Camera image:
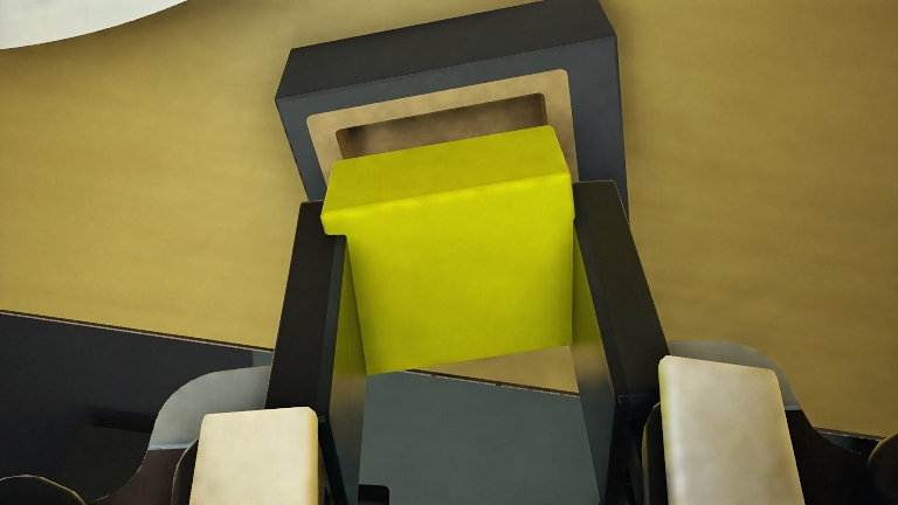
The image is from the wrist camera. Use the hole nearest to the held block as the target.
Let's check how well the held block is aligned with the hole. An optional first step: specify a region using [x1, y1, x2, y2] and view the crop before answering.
[270, 0, 700, 430]
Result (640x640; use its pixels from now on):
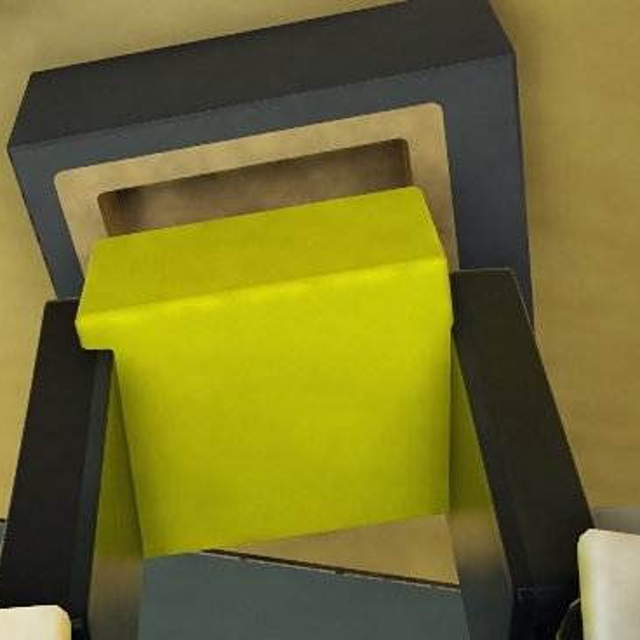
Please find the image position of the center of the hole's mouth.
x=273, y=276
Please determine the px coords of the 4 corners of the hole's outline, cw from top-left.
x=95, y=193, x=407, y=136, x=434, y=352, x=156, y=398
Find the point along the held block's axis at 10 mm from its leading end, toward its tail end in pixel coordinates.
x=280, y=379
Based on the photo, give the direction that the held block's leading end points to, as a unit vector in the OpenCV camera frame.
[-0.02, -0.50, 0.87]
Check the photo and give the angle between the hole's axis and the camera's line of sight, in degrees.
31
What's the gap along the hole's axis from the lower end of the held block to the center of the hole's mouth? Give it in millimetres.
11 mm
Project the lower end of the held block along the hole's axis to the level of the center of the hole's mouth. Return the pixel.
x=273, y=272
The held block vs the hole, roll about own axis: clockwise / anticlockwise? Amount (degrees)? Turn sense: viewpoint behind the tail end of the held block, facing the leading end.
1° clockwise
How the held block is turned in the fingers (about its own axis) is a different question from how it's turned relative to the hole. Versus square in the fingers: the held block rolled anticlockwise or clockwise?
anticlockwise
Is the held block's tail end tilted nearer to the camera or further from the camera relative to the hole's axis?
nearer
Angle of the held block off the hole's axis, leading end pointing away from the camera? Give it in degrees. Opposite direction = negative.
6
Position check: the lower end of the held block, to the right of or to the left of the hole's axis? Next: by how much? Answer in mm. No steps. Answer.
0 mm
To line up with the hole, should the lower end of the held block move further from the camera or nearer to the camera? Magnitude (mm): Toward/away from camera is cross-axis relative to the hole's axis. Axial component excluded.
1 mm further
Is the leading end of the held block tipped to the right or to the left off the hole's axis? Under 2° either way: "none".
none
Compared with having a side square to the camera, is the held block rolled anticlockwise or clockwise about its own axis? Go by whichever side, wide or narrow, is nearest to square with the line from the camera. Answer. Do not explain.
anticlockwise
